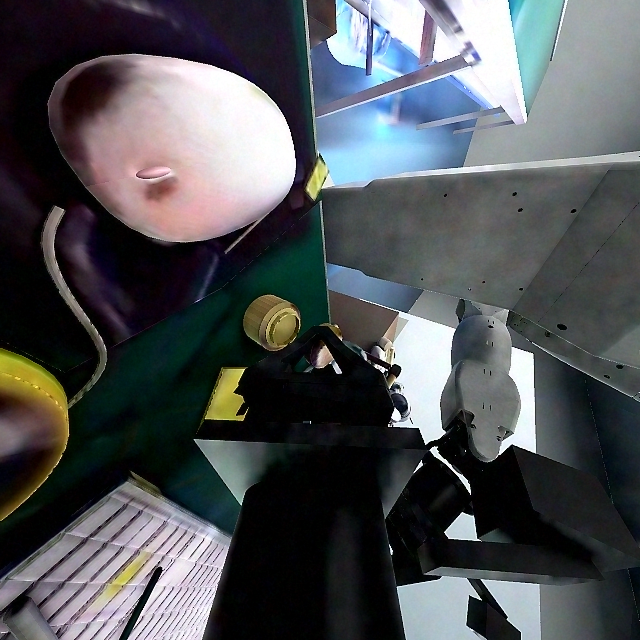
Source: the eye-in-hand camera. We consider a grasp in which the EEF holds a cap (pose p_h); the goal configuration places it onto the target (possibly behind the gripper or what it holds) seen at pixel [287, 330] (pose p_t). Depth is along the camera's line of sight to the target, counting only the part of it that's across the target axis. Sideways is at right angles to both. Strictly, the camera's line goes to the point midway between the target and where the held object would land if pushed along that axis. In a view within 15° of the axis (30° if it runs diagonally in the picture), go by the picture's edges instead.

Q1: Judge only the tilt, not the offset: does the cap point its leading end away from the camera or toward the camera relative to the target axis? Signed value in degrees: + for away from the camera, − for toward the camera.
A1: +7
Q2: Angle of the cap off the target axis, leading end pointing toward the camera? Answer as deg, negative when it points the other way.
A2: -7
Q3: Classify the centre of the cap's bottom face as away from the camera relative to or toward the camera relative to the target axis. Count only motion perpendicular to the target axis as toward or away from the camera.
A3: Away
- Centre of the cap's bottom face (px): [320, 343]
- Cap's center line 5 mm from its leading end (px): [324, 346]
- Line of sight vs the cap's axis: 54°
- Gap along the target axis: 3.1 cm
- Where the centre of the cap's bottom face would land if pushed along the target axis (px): [297, 331]
